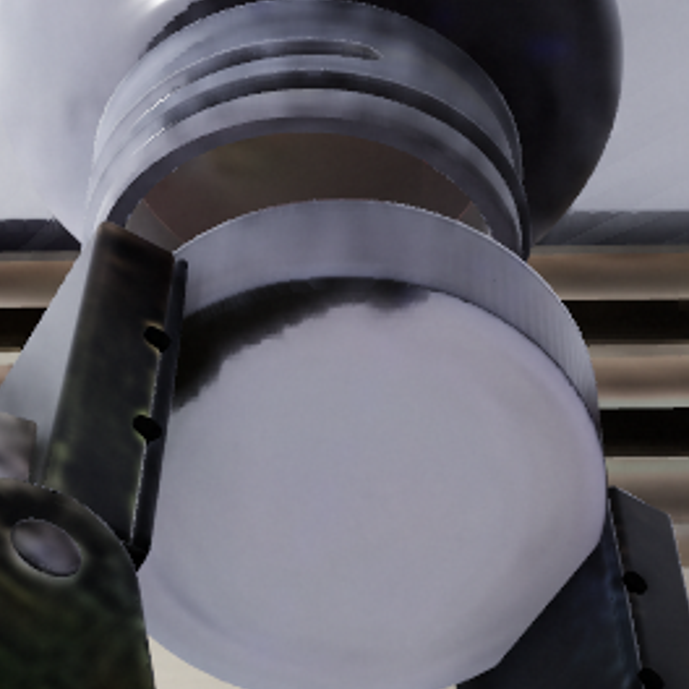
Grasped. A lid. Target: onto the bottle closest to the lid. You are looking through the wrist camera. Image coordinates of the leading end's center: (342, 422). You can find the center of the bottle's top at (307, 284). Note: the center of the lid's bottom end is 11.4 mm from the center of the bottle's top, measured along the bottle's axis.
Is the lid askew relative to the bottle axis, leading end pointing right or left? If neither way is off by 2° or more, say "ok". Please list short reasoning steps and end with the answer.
Leading end at (342, 422)
10 mm back along its center line: (342, 497)
If it were straight, that would be at (343, 519)
The difference has a component of 1.4 px left
At about 13.35 px/mm, that's 1.4 / 13.35 = 0.1 mm
Its back end leans asin(0.1 / 10) = 1° that way, so its leading end points right
So: ok
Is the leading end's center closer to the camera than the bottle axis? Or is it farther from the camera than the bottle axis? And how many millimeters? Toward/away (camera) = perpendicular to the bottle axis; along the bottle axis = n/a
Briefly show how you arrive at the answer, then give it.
Leading end at (342, 422), bottle at (307, 284)
Gap along the axis ≈ 11.4 mm
Pushed straight on, it lands at (342, 321)
Its miss has a component of 37.4 px farther from the camera
Scale that way ≈ 8.89 px/mm
Offset = 37.4 / 8.89 = 4.2 mm
So: 4.2 mm farther
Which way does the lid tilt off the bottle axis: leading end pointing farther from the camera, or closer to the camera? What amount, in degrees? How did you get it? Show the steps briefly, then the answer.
If it were straight, the lid would be seen about 47° from end-on
It's seen about 34° from end-on
Its back end leans 47 - 34 = 13° closer to the camera, so its leading end points farther from the camera
So: 13° farther
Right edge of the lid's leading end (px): (597, 424)
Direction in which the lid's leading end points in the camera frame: [0.01, -0.54, 0.84]
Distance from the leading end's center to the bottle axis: 5.1 mm
